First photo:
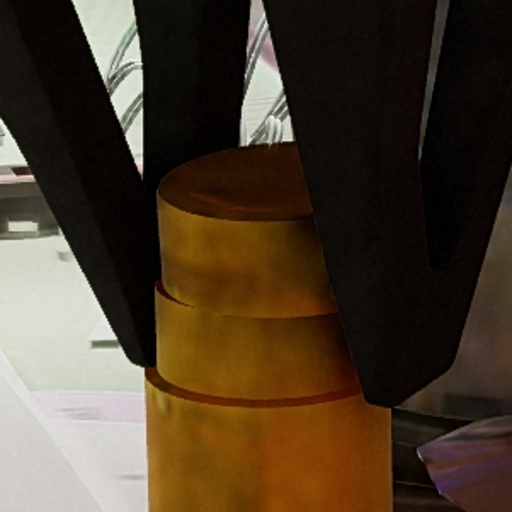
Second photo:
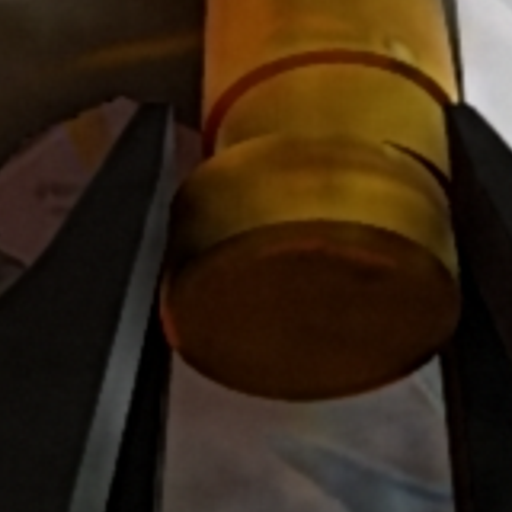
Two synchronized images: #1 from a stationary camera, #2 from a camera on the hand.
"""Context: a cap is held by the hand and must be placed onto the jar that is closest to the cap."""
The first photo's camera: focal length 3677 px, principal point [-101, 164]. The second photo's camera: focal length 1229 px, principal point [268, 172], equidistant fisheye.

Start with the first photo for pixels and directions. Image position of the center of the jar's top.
[265, 281]
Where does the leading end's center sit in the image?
[290, 273]
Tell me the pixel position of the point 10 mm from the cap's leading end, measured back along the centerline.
[285, 187]
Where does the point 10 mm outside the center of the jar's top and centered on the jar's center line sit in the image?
[263, 194]
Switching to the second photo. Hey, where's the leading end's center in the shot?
[307, 233]
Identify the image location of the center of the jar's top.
[336, 219]
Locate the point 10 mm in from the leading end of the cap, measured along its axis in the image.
[311, 312]
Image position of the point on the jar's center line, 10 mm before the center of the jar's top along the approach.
[341, 301]
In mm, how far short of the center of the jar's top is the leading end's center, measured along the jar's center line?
1.2 mm
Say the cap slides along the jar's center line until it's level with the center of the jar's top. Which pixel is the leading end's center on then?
[307, 223]
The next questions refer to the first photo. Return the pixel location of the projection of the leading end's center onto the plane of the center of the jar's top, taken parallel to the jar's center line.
[291, 283]
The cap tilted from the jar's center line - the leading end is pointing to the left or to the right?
right
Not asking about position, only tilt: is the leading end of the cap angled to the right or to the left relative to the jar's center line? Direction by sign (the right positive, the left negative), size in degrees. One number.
2
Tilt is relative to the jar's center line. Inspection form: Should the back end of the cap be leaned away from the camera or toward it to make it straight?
The back end should be leaned 3° away from the camera.
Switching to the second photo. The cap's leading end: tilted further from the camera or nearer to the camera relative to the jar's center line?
further
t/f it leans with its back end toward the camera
true
